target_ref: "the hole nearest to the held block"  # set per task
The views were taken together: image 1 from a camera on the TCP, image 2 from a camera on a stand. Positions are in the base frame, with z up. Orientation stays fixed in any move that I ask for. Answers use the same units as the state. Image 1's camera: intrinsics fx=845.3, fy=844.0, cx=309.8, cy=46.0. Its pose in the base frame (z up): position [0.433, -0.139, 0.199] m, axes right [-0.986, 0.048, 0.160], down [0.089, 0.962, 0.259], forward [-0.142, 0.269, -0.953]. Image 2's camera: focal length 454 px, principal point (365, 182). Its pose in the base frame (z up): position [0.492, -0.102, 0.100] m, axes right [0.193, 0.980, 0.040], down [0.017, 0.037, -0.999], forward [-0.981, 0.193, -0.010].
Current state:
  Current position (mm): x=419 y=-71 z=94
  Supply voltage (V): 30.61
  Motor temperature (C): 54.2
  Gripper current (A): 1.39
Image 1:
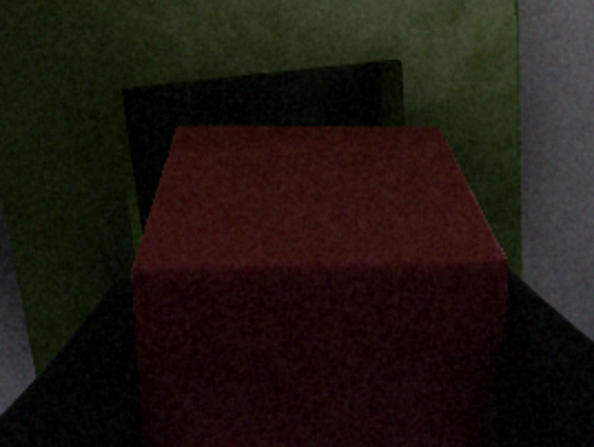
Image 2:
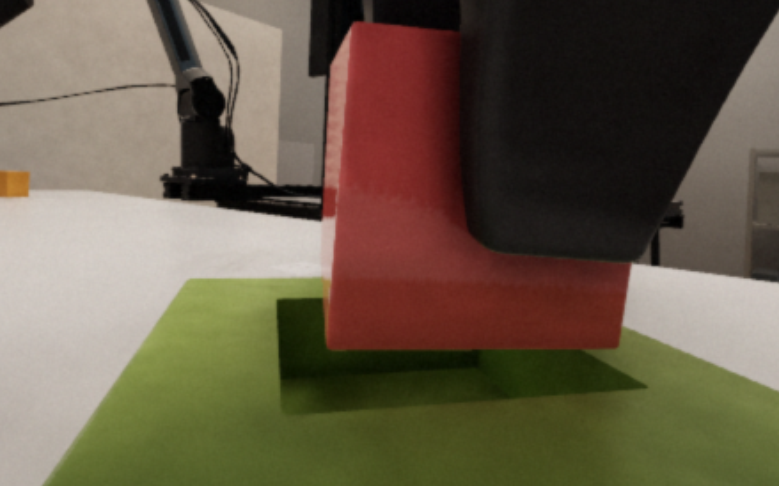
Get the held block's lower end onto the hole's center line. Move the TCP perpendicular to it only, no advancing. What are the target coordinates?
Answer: x=424 y=-76 z=94
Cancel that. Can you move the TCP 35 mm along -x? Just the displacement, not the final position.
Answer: x=-35 y=0 z=0
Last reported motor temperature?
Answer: 54.2 C
